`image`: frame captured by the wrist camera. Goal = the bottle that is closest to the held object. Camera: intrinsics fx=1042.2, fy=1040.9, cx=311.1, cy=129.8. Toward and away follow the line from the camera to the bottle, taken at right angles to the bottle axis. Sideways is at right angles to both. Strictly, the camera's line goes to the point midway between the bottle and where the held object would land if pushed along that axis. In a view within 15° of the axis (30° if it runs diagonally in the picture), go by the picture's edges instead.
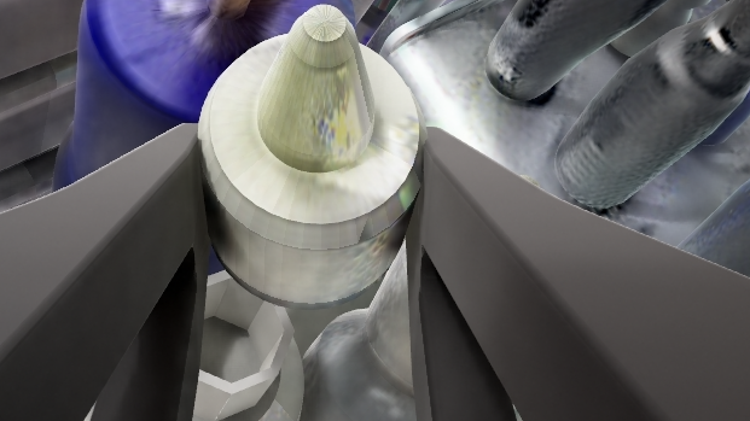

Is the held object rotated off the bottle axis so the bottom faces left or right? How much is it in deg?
right, 10°

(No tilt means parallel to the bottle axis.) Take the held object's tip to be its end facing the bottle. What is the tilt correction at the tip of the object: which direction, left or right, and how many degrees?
Left, 10°

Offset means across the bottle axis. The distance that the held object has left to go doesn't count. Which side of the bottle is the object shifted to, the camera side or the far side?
The far side, 3.3 mm.

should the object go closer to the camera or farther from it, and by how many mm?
closer to the camera, 3.3 mm
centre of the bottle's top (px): (230, 329)
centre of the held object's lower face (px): (304, 214)
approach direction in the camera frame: [-0.22, 0.46, 0.86]
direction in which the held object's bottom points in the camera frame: [-0.03, 0.47, 0.88]
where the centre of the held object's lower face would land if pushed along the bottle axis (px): (249, 314)
